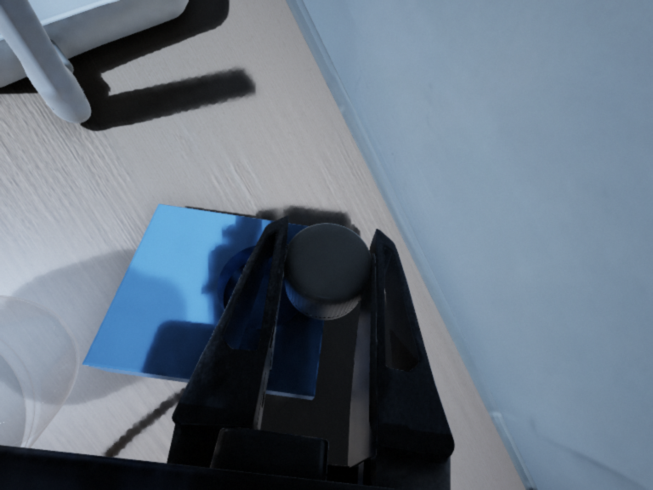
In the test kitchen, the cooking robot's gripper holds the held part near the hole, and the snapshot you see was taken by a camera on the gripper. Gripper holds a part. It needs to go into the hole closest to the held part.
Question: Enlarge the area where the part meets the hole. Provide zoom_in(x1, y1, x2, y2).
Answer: zoom_in(180, 90, 580, 490)
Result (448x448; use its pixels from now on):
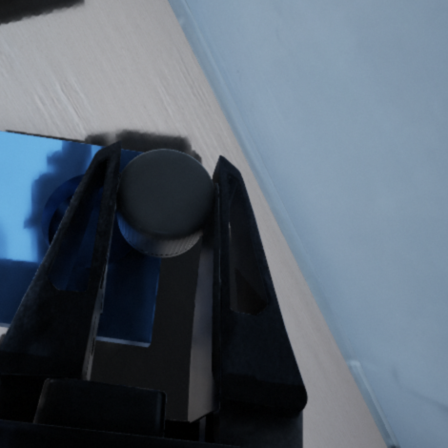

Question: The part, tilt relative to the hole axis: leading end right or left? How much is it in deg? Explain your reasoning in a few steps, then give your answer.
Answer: Leading end at (161, 214)
10 mm back along its center line: (164, 202)
If it were straight, that would be at (164, 201)
The difference has a component of 0.4 px left
At about 3.17 px/mm, that's 0.4 / 3.17 = 0.1 mm
Its rear end leans asin(0.1 / 10) = 1° that way, so its leading end points right
Final answer: right, 1°

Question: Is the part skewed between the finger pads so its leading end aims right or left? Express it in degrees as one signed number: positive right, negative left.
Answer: -1

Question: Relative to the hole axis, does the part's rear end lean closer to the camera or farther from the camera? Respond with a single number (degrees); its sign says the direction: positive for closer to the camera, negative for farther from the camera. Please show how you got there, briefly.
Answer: Leading end at (161, 214)
10 mm back along its center line: (164, 202)
If it were straight, that would be at (164, 201)
The difference has a component of 0.3 px closer to the camera
At about 2.91 px/mm, that's 0.3 / 2.91 = 0.1 mm
Its rear end leans asin(0.1 / 10) = 1° that way, so its leading end points farther from the camera
Final answer: 1

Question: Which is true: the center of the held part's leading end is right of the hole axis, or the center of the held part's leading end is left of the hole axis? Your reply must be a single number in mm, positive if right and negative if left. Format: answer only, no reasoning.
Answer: 22.8
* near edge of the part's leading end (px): (163, 257)
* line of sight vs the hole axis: 23°
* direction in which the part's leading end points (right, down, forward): [-0.08, 0.48, 0.88]
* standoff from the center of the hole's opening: 2.2 mm
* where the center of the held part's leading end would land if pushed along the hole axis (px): (161, 216)
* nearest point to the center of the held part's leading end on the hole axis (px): (93, 214)
